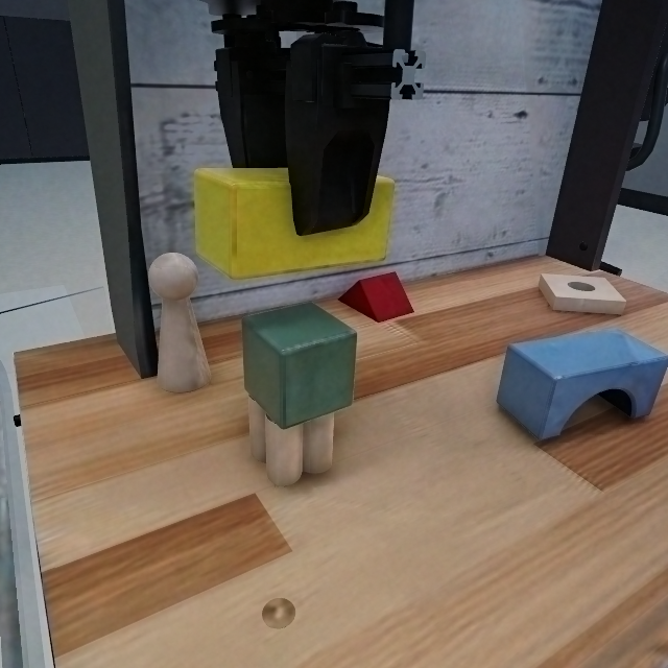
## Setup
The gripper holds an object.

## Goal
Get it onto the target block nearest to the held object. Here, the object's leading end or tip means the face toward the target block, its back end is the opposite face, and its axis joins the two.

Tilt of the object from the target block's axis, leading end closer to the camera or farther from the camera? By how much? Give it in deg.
2.2 deg closer

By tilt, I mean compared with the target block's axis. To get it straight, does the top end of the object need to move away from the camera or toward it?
Toward

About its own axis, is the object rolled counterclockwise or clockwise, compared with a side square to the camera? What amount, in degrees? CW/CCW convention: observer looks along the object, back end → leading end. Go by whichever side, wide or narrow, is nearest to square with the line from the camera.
31.6 deg counterclockwise

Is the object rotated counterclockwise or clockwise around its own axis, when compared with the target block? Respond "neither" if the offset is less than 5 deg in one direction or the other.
neither

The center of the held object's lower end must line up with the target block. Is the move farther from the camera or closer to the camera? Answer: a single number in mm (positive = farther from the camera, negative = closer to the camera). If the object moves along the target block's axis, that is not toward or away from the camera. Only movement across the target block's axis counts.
-19.9

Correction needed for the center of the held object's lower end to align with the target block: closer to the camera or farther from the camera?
closer

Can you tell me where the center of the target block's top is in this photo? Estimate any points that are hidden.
(298, 322)

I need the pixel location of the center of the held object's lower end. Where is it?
(294, 259)

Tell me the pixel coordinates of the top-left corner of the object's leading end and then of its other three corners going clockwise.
(194, 256), (341, 242), (387, 262), (231, 282)

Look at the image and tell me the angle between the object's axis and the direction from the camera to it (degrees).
73.6

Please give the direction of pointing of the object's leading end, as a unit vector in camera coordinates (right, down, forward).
[-0.08, 0.91, 0.41]

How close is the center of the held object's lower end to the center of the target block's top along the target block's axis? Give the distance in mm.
14.9 mm

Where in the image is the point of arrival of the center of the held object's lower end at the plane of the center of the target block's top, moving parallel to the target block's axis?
(294, 299)
